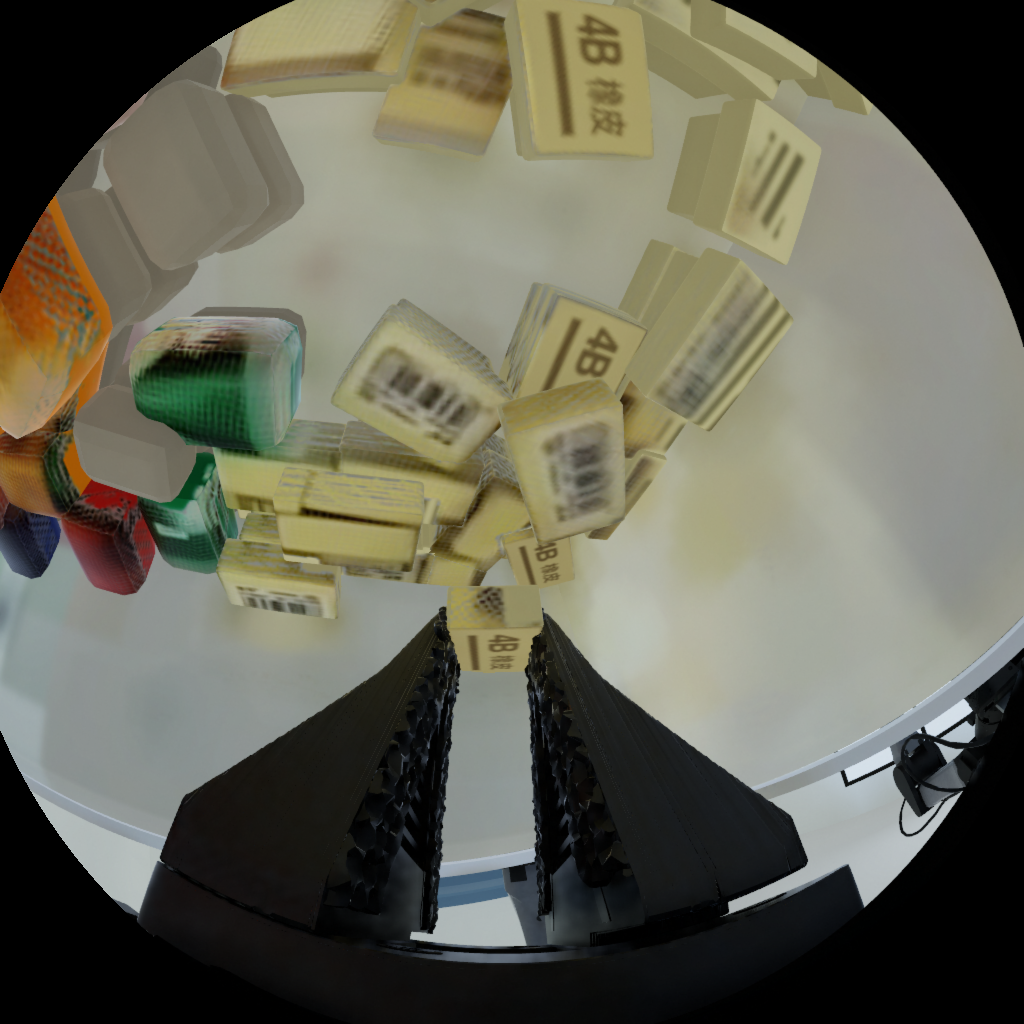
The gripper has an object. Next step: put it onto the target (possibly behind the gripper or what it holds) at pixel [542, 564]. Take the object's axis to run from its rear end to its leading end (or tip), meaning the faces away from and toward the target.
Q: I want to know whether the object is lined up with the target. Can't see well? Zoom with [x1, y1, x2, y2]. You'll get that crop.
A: [330, 360, 670, 700]
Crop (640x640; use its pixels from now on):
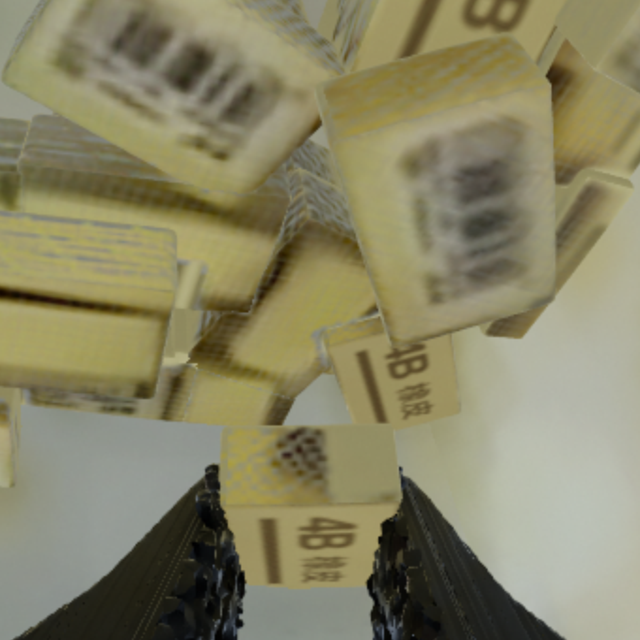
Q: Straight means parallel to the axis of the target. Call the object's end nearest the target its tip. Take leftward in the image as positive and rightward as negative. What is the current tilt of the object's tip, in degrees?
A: -7°
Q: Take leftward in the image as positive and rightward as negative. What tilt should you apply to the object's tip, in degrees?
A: 7°
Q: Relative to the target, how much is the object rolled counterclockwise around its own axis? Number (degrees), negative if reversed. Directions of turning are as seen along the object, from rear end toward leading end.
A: -14
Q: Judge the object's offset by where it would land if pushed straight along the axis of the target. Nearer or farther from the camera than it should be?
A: nearer
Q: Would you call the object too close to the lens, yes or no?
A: Yes
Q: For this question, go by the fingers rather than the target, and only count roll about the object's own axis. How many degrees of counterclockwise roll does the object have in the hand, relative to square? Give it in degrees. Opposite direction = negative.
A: 0
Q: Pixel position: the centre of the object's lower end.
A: (306, 480)
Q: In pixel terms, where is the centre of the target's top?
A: (400, 384)
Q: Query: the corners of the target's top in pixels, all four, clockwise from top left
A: (322, 346), (451, 312), (463, 415), (358, 443)
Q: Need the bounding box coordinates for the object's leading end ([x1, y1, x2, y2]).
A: [220, 419, 394, 525]
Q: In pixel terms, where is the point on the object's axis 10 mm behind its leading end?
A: (309, 546)
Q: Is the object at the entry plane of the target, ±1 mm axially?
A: no
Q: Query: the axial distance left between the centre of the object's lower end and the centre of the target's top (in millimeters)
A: 13.9 mm
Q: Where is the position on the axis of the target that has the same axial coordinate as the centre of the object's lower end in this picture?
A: (422, 462)
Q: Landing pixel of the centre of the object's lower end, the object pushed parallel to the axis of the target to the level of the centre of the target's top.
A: (293, 399)
